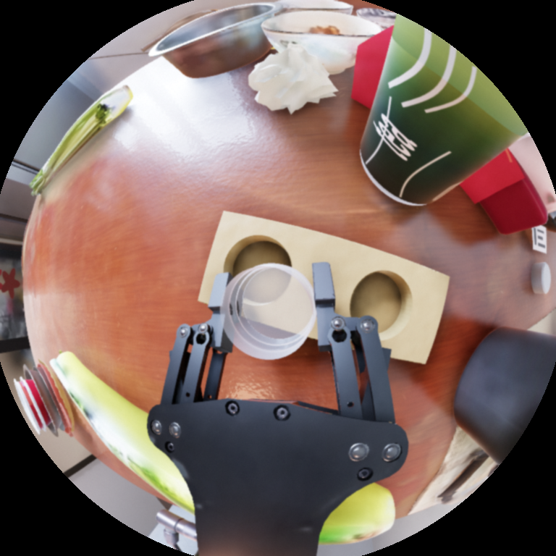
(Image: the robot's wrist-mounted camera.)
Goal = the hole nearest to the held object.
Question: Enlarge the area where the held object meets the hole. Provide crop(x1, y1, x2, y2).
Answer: crop(190, 160, 440, 410)
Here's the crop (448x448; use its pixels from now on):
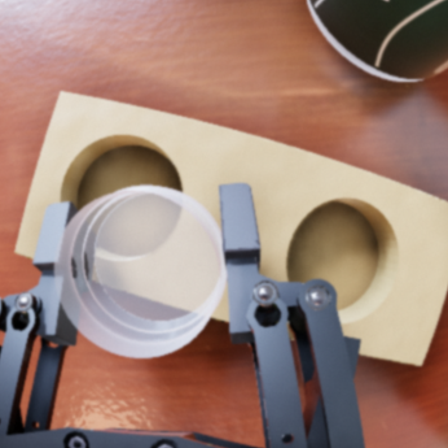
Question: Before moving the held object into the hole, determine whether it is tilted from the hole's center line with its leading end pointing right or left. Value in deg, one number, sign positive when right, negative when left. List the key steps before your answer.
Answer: Leading end at (156, 258)
20 mm back along its center line: (137, 273)
If it were straight, that would be at (142, 267)
The difference has a component of 5.1 px left
At about 4.76 px/mm, that's 5.1 / 4.76 = 1.1 mm
Its back end leans asin(1.1 / 20) = 3° that way, so its leading end points right
=> +3
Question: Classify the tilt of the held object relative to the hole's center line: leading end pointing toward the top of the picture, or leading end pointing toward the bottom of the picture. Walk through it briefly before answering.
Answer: Leading end at (156, 258)
20 mm back along its center line: (137, 273)
If it were straight, that would be at (142, 267)
The difference has a component of 6.5 px toward the bottom of the picture
At about 4.8 px/mm, that's 6.5 / 4.8 = 1.4 mm
Its back end leans asin(1.4 / 20) = 4° that way, so its leading end points toward the top of the picture
=> Up
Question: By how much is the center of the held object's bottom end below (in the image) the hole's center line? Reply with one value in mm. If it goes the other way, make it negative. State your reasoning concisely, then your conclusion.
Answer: Leading end at (156, 258), hole at (118, 197)
Gap along the axis ≈ 11.0 mm
Pushed straight in, it lands at (161, 254)
Its miss has a component of 58.0 px toward the bottom of the picture
Scale that way ≈ 3.42 px/mm
Offset = 58.0 / 3.42 = 17.0 mm
=> +17.0
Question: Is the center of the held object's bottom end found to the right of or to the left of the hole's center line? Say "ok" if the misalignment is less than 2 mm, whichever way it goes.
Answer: Right
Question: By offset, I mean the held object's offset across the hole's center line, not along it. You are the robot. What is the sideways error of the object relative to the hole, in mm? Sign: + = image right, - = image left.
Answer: +12.9 mm
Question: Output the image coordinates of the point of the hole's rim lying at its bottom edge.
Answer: (118, 261)
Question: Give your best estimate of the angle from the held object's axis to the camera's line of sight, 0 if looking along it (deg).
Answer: 15
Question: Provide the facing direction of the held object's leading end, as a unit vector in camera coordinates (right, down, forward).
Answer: [0.19, -0.03, 0.98]
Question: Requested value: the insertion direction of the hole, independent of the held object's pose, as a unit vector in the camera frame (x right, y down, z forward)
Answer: [0.14, 0.04, 0.99]
